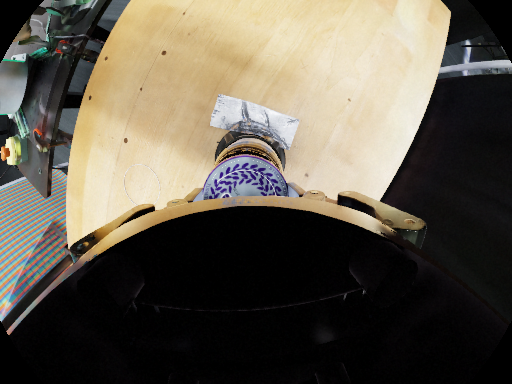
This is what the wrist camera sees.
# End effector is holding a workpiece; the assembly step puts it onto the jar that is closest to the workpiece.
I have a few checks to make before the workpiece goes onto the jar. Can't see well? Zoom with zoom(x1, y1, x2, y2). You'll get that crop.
zoom(170, 120, 300, 250)
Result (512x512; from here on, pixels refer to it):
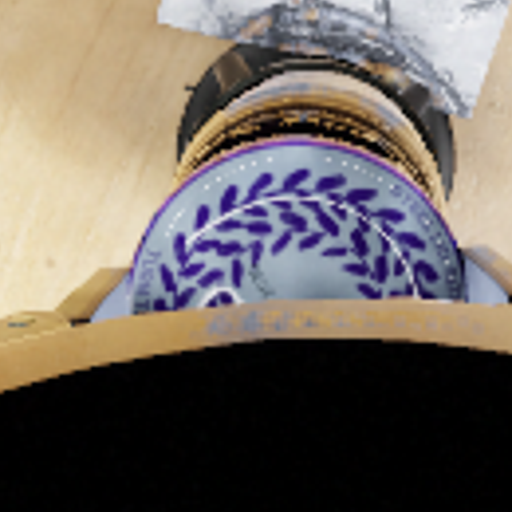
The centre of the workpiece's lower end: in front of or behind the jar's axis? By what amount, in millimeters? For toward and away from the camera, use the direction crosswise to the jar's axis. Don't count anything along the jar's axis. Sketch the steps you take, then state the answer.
Leading end at [297, 309], jar at [298, 262]
Gap along the axis ≈ 15.4 mm
Pushed straight on, it lands at [302, 284]
Its miss has a component of 20.3 px away from the viewer
Scale that way ≈ 4.51 px/mm
Offset = 20.3 / 4.51 = 4.5 mm
So: 4.5 mm behind
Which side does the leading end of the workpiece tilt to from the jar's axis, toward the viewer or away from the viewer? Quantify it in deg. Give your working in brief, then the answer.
Leading end at [297, 309]
10 mm back along its center line: [298, 319]
If it were straight, that would be at [294, 328]
The difference has a component of 8.7 px toward the viewer
At about 5.14 px/mm, that's 8.7 / 5.14 = 1.7 mm
Its back end leans asin(1.7 / 10) = 10° that way, so its leading end points away from the viewer
So: 10 degrees away
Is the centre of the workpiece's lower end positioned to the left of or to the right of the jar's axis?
Right
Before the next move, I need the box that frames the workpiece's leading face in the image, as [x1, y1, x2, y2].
[128, 137, 465, 468]
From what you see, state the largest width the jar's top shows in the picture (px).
281
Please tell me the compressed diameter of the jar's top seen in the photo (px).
265
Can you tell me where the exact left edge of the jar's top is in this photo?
[159, 237]
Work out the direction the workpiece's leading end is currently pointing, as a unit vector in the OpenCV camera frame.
[-0.07, -0.16, 0.98]
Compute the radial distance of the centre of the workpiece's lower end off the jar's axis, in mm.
4.8
